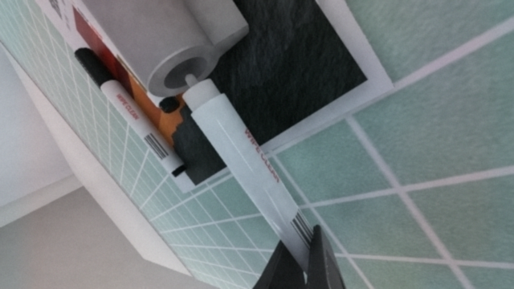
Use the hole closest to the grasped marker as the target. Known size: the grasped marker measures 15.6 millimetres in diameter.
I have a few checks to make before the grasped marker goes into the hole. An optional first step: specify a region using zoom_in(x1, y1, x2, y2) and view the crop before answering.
zoom_in(90, 30, 290, 230)
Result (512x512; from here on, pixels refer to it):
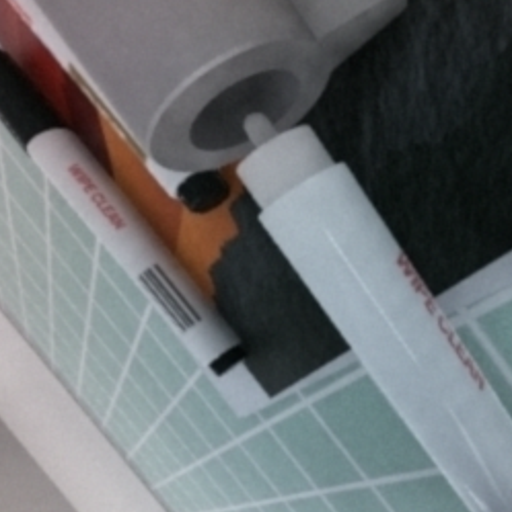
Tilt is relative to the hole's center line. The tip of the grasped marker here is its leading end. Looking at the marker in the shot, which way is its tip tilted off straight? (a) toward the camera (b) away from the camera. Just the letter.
a
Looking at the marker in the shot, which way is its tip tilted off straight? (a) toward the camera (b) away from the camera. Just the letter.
a
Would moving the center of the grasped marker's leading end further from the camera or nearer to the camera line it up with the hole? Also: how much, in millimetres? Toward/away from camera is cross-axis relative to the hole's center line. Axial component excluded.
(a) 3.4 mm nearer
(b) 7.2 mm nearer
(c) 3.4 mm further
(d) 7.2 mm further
c
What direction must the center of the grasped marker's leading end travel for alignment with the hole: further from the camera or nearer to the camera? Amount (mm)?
further, 3.4 mm
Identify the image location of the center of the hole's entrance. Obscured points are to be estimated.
(247, 112)
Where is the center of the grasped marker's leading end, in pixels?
(249, 114)
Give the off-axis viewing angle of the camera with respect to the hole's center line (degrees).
66.4°
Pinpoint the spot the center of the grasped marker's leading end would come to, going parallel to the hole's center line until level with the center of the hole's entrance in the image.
(242, 104)
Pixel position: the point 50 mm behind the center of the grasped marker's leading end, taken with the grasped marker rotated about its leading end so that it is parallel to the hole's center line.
(439, 382)
